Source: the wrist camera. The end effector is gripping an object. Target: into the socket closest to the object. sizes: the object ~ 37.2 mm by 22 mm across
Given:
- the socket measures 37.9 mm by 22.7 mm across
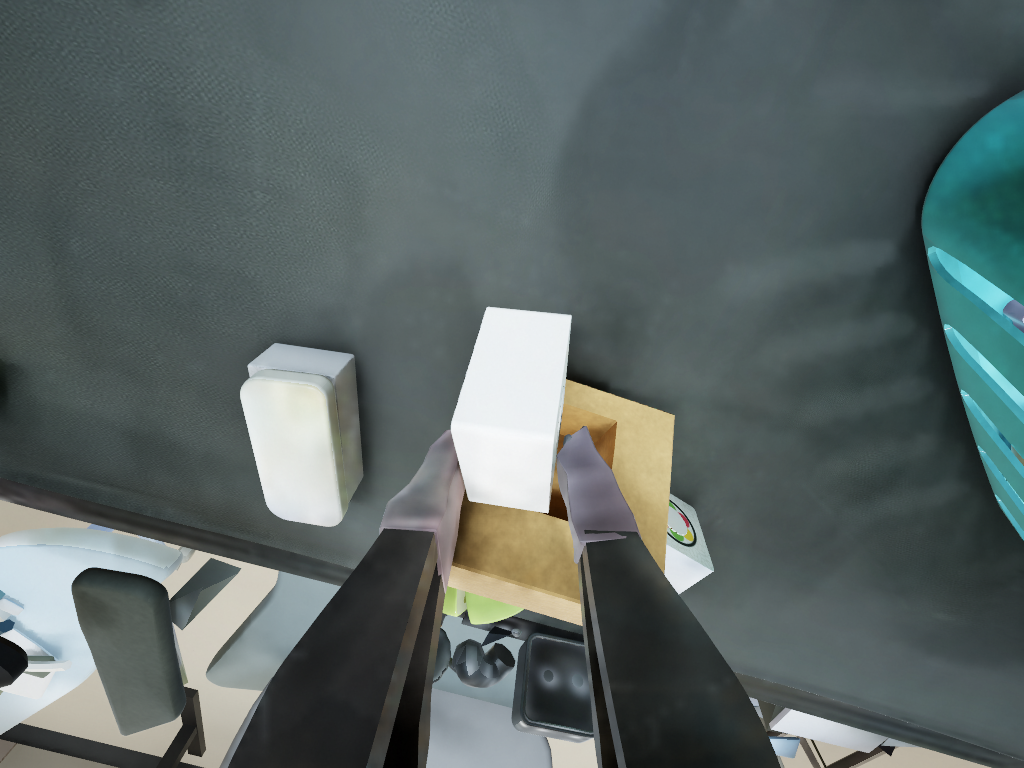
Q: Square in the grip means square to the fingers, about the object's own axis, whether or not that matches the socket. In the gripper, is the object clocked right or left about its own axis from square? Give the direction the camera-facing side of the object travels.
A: Left
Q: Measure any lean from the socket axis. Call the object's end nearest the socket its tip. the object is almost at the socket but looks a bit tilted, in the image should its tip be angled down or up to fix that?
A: its tip should be angled up.
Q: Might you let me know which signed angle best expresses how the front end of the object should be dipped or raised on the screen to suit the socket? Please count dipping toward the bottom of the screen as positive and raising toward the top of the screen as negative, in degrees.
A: -9°
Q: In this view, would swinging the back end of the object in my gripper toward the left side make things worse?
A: Yes
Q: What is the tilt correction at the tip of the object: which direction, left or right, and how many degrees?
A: Left, 14°
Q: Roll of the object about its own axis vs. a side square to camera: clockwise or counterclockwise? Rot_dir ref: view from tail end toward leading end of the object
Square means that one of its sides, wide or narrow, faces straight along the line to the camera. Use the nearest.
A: Clockwise
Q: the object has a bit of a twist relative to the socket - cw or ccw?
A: ccw
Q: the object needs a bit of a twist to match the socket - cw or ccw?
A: cw
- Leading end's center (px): [519, 448]
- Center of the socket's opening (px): [577, 462]
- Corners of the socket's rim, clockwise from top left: [554, 400], [618, 421], [603, 532], [530, 509]
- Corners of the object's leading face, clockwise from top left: [496, 393], [563, 401], [548, 515], [469, 503]
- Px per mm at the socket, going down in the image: 3.0
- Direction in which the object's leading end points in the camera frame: [0.03, 0.61, 0.79]
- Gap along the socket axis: 9.6 mm
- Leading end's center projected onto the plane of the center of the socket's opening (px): [512, 459]
